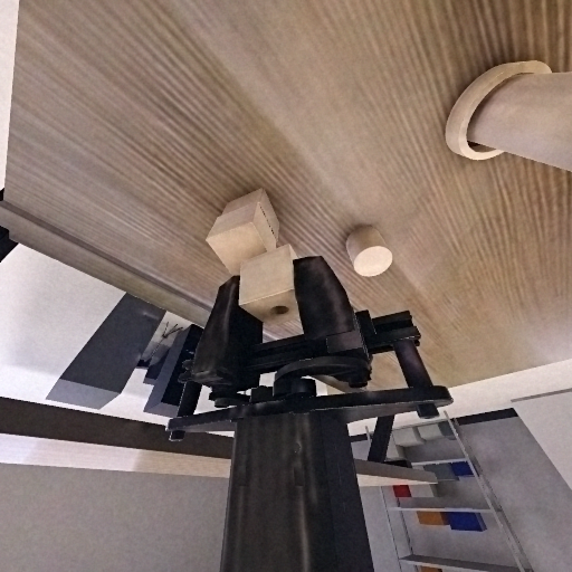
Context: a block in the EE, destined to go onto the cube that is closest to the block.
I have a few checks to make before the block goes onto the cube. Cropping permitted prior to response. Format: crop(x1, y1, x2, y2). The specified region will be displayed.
crop(190, 150, 410, 370)
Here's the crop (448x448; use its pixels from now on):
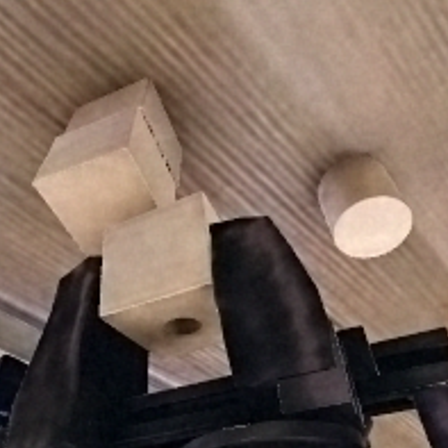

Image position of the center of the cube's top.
[105, 210]

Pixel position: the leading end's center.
[176, 240]

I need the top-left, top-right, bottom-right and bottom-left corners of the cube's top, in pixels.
[30, 183], [126, 146], [174, 235], [89, 261]

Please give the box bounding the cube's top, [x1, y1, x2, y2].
[30, 146, 174, 261]

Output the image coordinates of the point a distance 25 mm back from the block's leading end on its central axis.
[181, 318]

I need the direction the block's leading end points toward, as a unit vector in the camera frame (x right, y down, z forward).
[-0.08, -0.83, 0.55]

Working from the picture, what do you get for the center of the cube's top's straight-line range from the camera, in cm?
12.5 cm

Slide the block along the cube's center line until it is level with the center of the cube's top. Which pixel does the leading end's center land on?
[177, 225]

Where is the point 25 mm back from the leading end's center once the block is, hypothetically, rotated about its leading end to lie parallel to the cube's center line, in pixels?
[172, 306]

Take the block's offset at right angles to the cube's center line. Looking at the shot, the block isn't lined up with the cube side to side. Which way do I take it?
Left

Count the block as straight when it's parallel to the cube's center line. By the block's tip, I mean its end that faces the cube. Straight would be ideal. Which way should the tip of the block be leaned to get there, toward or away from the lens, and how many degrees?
Away from the lens, 11°

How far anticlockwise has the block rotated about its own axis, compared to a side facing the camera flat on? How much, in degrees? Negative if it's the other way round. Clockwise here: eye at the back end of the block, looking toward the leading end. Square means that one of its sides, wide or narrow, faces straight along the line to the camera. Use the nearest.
24

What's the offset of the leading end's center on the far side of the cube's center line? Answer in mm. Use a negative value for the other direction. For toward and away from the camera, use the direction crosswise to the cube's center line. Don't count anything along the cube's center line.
0.8

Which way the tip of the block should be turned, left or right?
It should be turned to the right.

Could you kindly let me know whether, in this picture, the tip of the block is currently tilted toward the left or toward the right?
The tip is tilted toward the left.
